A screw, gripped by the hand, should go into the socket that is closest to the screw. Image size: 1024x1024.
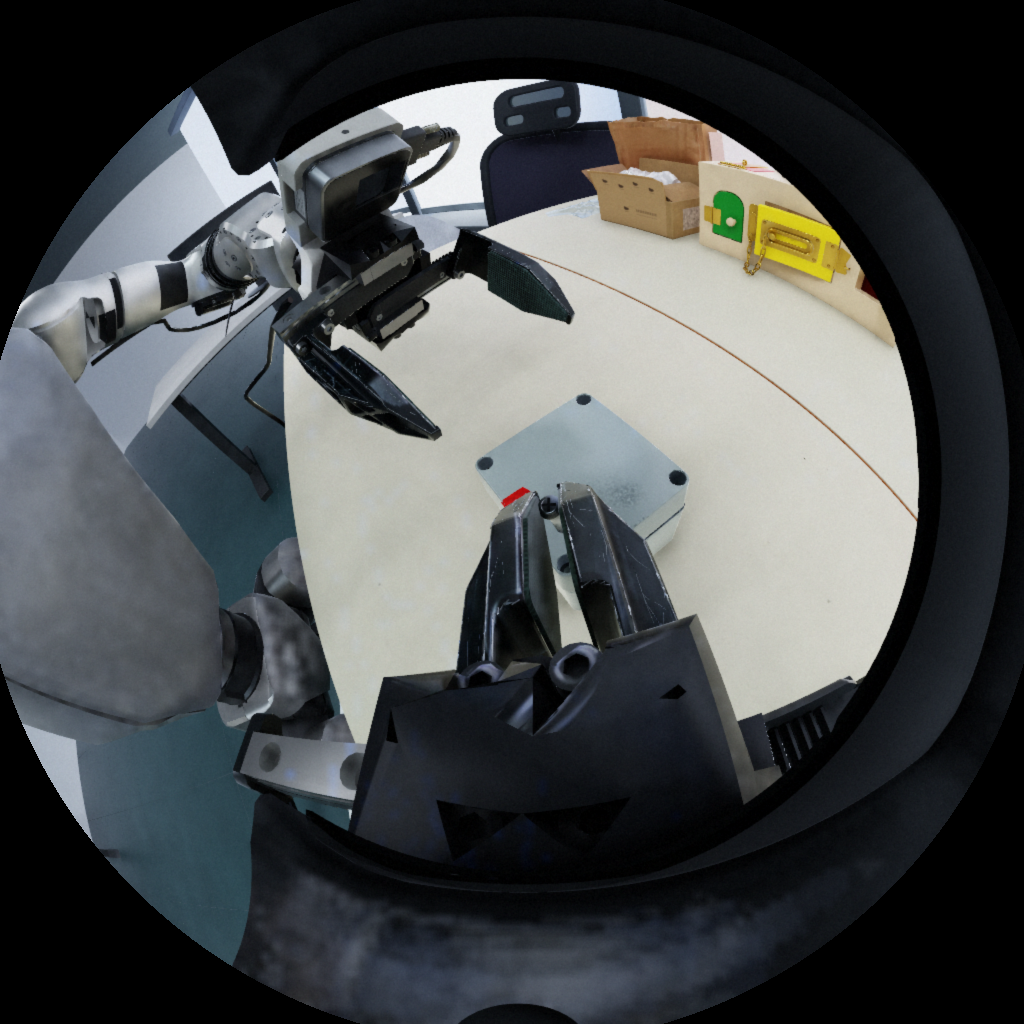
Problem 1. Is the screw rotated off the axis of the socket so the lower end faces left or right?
right
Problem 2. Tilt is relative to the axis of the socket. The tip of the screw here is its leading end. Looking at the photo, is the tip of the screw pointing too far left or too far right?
It's pointing too far right.
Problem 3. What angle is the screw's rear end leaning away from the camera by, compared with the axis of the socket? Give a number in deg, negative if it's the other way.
-9.5
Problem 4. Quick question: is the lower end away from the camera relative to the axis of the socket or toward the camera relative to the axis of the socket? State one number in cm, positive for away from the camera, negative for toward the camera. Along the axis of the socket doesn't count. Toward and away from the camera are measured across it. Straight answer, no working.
0.2
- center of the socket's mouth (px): [566, 563]
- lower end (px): [563, 528]
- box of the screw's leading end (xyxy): [557, 522, 569, 534]
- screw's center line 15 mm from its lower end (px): [554, 514]
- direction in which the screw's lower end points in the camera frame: [0.30, 0.32, 0.90]
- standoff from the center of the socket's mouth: 2.6 cm
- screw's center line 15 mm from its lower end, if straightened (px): [557, 506]
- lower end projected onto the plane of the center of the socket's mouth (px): [570, 556]
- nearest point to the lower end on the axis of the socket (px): [558, 535]
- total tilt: 10.9°
